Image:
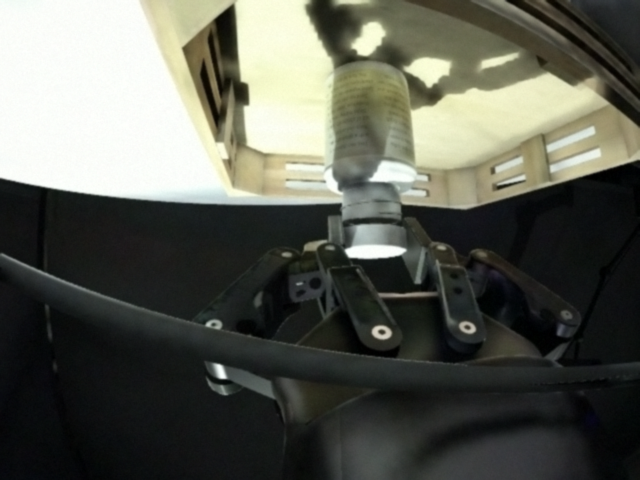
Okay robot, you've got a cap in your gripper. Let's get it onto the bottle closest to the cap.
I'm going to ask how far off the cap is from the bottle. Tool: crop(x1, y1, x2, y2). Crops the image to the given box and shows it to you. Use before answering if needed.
crop(320, 160, 450, 290)
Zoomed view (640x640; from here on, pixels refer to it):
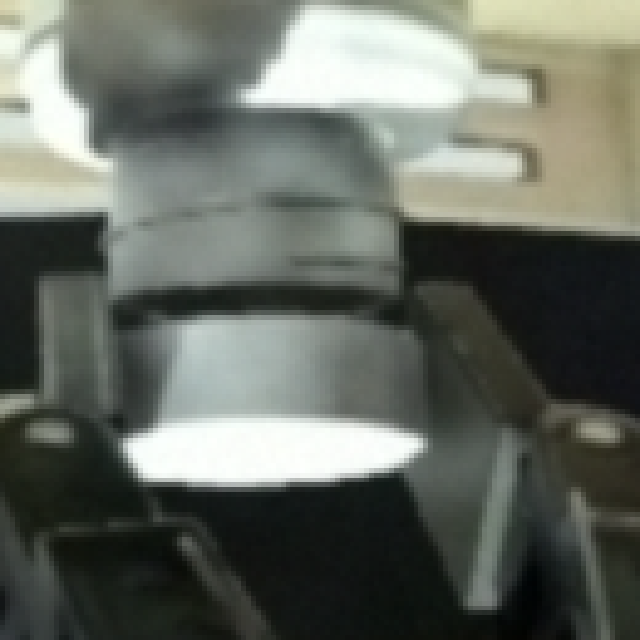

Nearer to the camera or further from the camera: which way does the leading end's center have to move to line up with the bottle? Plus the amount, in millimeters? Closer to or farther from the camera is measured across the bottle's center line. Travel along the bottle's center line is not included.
Can't tell exactly from this view: probably between 2.0 mm further and 20.0 mm further. A closer look or another angle would help.

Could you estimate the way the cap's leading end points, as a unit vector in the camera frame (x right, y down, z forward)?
[0.01, -0.98, 0.22]

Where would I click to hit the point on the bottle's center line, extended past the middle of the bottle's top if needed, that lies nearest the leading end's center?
[255, 364]

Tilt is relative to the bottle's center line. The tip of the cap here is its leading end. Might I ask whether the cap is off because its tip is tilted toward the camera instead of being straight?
No

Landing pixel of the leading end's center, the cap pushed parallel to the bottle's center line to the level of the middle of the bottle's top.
[254, 298]

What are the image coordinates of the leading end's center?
[254, 360]

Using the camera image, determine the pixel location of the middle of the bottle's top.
[254, 304]

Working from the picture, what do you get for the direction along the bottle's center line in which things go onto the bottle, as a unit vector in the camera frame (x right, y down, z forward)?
[0.00, -1.00, 0.08]

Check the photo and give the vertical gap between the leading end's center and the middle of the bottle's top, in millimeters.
7.1 mm

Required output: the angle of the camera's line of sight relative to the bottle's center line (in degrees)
82°
